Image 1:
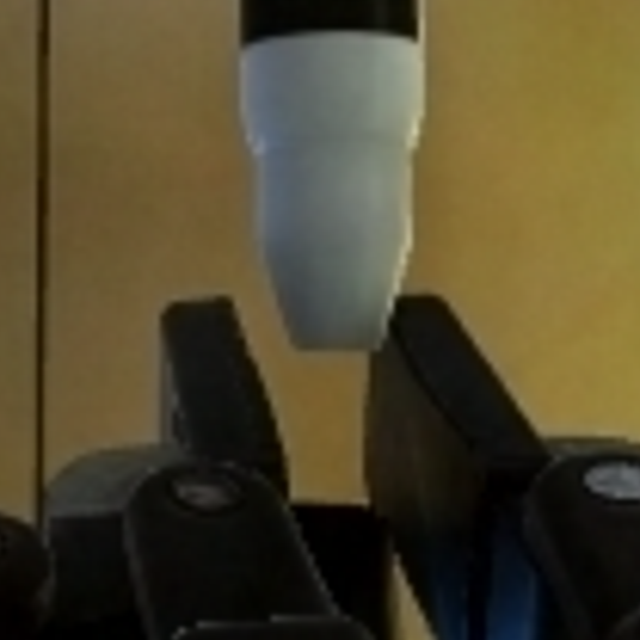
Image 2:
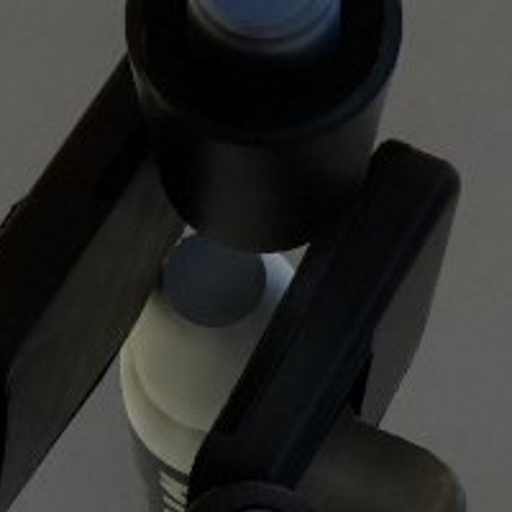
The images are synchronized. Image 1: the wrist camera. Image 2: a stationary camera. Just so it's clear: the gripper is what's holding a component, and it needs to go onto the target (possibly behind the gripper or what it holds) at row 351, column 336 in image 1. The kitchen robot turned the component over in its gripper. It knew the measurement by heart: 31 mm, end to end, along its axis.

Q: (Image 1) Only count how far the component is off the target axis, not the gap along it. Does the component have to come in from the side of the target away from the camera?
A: Yes
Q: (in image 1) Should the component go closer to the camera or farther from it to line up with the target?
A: Closer
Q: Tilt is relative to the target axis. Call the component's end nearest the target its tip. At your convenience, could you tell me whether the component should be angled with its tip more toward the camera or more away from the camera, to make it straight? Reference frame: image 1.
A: Away
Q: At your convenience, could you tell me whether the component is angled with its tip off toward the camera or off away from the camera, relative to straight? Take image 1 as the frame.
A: Toward
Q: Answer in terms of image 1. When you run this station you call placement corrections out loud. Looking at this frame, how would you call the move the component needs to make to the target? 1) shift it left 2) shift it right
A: 2
